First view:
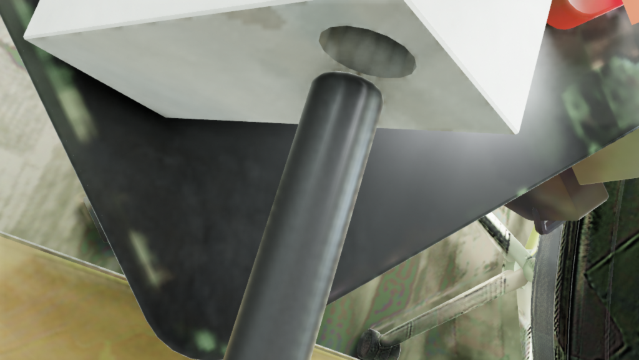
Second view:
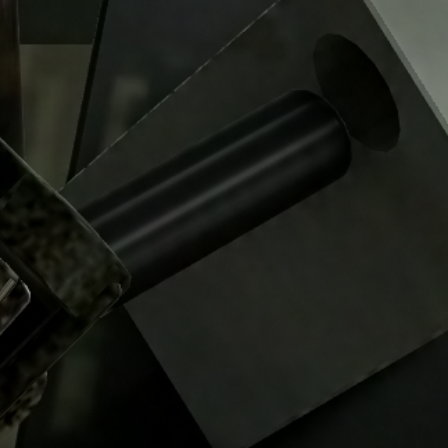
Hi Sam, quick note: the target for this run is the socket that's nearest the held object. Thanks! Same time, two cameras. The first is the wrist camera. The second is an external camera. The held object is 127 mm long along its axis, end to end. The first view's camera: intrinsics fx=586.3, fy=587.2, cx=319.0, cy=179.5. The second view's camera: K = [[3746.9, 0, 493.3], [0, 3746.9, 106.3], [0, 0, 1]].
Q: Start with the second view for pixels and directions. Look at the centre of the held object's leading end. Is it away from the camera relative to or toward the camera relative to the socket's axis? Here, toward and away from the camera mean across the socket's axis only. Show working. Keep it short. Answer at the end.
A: The second view: leading end at [326, 128], socket at [356, 92]
The first view: leading end at [350, 84], socket at [367, 53]
Let g be the gap along the axis, d the offset away from the second view's camera, and s the offset downward in the second view
s ≈ 1.7 mm
In the second view it looks 4.6 mm out along the axis: 0.88 g + 0.47 d = 4.6
In the first view it looks -1.0 mm across the axis (right is positive): -0.79 d + 0.61 s = -1.0
Solving: g = 3.9 mm, d = 2.6 mm
Answer: Away
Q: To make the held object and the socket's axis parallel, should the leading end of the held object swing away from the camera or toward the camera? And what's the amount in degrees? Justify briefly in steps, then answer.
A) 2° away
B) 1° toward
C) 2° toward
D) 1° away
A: Leading end at [326, 128]
20 mm back along its center line: [180, 211]
If it were straight, that would be at [178, 215]
The difference has a component of 2.7 px toward the camera
At about 4.05 px/mm, that's 2.7 / 4.05 = 0.7 mm
Its rear end leans asin(0.7 / 20) = 2° that way, so its leading end points away from the camera
Answer: C
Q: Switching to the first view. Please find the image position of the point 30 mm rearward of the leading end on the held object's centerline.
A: [289, 289]
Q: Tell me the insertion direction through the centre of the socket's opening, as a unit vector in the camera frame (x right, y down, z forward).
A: [0.30, -0.93, 0.21]
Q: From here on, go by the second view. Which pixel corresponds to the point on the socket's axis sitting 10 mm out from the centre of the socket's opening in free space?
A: [283, 135]
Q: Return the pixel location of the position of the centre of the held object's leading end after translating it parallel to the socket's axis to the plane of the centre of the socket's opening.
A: [354, 111]
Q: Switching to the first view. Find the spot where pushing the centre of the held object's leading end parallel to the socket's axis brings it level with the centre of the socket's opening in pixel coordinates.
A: [358, 59]
